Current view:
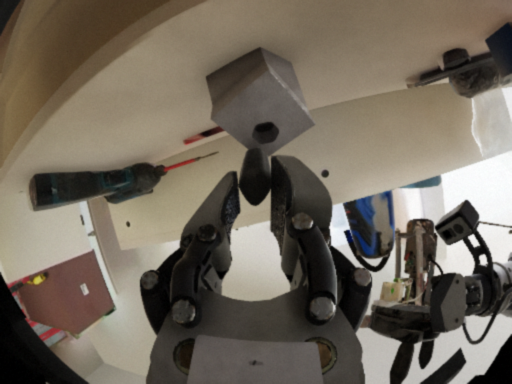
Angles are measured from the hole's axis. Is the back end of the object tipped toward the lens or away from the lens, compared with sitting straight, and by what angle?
Toward the lens, 11.5°
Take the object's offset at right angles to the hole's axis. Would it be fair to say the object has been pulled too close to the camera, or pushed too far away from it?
pushed
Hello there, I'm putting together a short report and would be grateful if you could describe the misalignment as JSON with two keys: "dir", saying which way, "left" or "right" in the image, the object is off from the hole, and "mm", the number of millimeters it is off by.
{"dir": "left", "mm": 8.8}
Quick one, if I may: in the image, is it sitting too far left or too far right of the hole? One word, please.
left
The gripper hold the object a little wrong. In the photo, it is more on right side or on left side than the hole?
Left side
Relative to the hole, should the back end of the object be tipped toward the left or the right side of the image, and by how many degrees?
Toward the right side, 3.7 degrees
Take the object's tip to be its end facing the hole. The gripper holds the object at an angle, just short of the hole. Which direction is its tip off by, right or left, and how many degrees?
Right, 3.7 degrees
